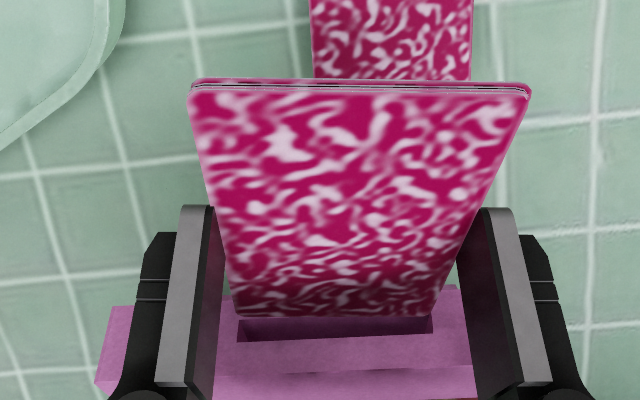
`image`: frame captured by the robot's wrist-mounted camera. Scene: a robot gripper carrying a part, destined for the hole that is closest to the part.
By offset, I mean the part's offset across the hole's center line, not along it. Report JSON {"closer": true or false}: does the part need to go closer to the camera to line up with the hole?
{"closer": false}
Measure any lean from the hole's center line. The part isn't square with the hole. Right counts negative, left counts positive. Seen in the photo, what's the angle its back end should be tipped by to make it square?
5°
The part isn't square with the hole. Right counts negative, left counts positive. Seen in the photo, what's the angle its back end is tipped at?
-5°
